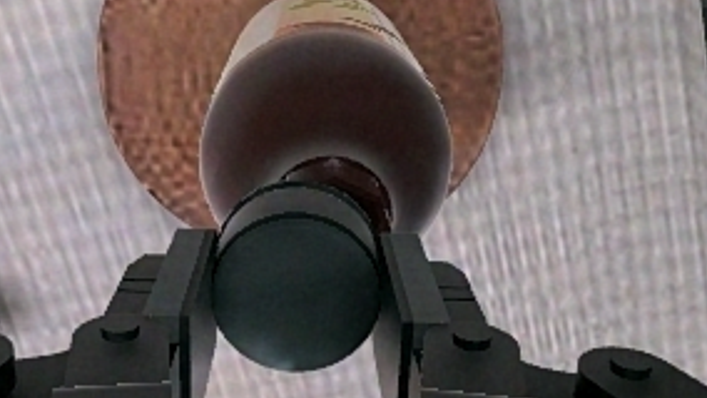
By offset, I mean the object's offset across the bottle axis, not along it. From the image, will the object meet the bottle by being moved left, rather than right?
No
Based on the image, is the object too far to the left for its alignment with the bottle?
Yes
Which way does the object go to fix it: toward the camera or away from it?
Toward the camera, 2 mm.
